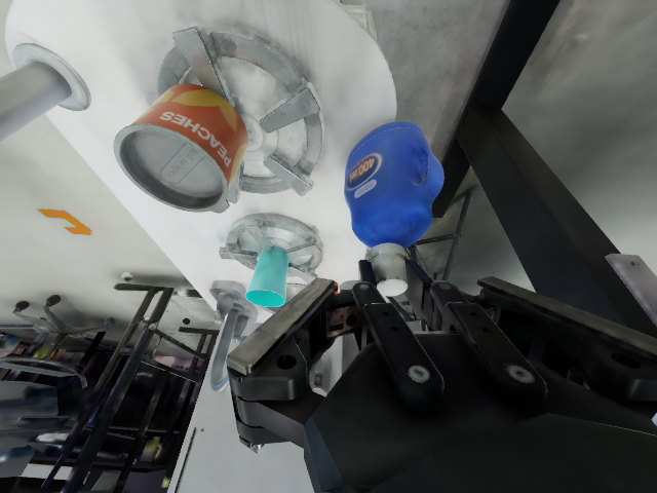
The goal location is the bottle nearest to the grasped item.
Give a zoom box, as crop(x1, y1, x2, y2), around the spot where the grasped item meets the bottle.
crop(340, 190, 450, 300)
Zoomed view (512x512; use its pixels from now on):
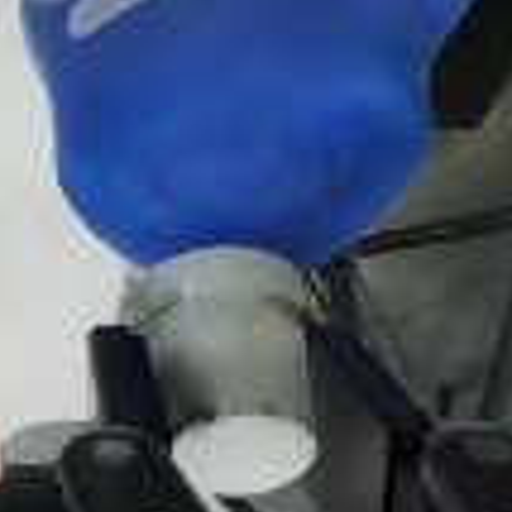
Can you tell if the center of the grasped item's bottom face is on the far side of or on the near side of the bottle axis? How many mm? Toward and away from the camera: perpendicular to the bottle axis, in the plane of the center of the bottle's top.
Far side, 5.1 mm
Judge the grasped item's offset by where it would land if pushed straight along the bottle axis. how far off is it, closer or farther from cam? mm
farther, 5.1 mm
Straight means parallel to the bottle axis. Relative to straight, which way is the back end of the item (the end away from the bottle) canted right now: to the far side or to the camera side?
Camera side
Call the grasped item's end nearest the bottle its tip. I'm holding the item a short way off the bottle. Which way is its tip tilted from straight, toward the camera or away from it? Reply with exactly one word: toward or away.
away
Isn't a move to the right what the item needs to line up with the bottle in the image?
Yes
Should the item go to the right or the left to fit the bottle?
It should go to the right.
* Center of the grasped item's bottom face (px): (215, 305)
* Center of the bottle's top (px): (264, 253)
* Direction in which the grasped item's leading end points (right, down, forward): [0.03, -0.75, 0.66]
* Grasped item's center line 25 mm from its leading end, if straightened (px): (231, 466)
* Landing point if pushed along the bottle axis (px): (213, 281)
